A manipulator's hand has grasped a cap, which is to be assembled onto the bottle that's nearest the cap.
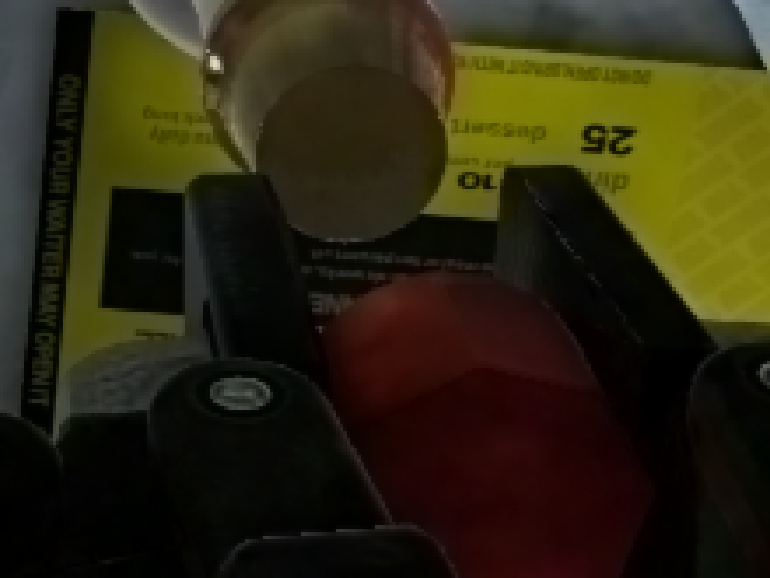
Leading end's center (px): [439, 407]
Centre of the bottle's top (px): [351, 155]
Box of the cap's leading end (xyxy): [289, 271, 587, 537]
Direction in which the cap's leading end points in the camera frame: [-0.05, -0.32, 0.95]
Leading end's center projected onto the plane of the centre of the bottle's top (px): [378, 215]
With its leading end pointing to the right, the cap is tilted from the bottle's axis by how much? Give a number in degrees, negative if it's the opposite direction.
-4
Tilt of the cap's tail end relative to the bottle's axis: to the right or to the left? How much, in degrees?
4° right
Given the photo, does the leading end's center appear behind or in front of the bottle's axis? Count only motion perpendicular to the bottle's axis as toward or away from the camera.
Behind
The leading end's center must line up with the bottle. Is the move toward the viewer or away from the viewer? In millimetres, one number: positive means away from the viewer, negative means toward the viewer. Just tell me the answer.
-6.8
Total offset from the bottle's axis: 6.9 mm
